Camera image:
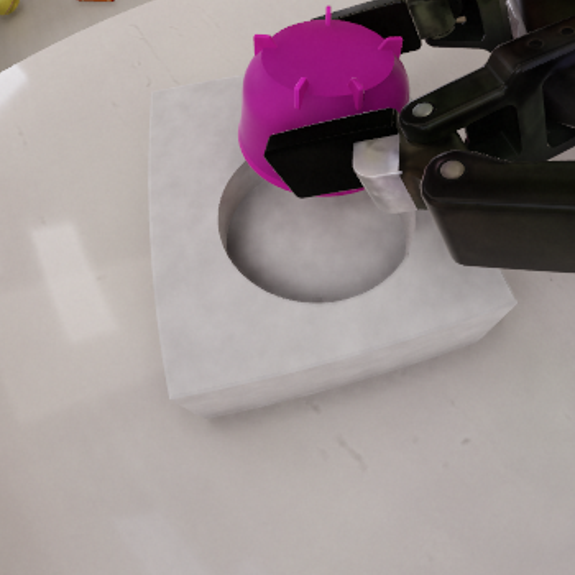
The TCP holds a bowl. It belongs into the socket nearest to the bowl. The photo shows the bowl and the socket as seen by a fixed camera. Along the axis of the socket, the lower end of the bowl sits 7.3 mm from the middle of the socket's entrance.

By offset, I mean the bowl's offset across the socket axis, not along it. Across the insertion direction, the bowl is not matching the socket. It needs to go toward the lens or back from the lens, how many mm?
Toward the lens, 29.0 mm.

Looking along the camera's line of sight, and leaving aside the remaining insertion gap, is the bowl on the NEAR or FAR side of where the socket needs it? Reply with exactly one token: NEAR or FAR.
FAR

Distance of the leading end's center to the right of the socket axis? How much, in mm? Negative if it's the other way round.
1.5

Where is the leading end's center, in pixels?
(324, 127)

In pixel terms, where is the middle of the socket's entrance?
(316, 209)

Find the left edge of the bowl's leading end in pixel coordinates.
(239, 126)

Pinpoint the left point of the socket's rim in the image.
(218, 206)

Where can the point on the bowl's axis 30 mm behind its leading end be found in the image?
(327, 57)

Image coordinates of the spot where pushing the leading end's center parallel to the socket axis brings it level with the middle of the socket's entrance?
(323, 142)

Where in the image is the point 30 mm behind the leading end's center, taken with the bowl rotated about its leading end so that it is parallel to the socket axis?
(328, 57)

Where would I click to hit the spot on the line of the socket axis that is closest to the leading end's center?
(316, 195)
